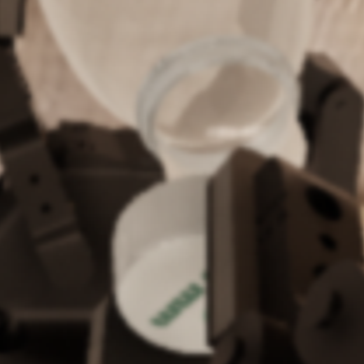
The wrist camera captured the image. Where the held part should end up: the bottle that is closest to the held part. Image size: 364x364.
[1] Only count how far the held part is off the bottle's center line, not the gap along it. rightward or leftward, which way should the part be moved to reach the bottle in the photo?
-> rightward
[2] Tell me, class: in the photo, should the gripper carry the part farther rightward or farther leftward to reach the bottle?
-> It should carry it farther rightward.
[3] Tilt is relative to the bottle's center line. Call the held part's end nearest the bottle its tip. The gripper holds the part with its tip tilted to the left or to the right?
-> The tip is tilted to the right.
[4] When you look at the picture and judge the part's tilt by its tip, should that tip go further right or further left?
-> The tip should go further left.
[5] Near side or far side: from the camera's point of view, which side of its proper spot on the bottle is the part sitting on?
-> Near side
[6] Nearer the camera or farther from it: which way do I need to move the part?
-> Farther from it.
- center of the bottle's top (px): [236, 162]
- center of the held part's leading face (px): [204, 240]
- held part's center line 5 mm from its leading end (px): [206, 261]
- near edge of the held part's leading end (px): [184, 174]
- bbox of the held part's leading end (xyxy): [114, 172, 297, 300]
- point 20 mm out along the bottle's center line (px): [261, 240]
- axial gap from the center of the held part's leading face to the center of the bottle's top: 19 mm
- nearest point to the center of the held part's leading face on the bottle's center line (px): [259, 236]
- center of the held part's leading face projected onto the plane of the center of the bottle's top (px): [185, 164]
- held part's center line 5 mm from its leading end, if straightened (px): [210, 261]
